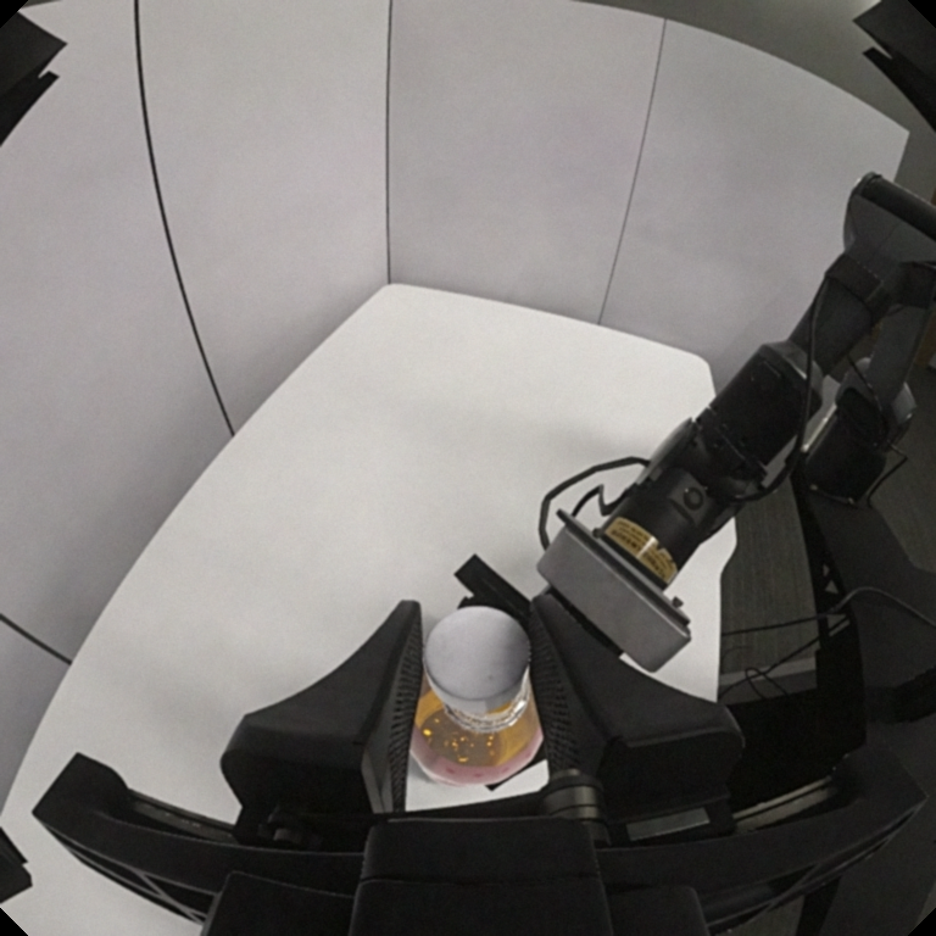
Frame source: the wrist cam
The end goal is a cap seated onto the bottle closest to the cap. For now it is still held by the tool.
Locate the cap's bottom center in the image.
(477, 667)
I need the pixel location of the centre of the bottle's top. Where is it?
(488, 680)
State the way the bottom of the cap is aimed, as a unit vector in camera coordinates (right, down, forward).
[0.04, 0.76, 0.65]
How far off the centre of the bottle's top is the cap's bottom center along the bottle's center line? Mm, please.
4.8 mm
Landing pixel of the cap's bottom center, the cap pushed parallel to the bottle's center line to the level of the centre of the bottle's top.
(476, 671)
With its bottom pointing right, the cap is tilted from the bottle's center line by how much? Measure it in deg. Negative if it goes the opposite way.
8
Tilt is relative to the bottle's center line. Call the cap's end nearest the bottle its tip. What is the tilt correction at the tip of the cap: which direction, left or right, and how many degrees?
Left, 8°
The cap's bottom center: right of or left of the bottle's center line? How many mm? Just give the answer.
left, 4.7 mm
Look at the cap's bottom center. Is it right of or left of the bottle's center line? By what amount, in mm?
left, 4.7 mm
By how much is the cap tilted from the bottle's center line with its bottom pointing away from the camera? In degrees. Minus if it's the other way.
-5
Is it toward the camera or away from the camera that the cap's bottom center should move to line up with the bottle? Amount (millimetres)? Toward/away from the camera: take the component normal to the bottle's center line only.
toward, 1.6 mm
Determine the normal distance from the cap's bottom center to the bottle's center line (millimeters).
4.9 mm
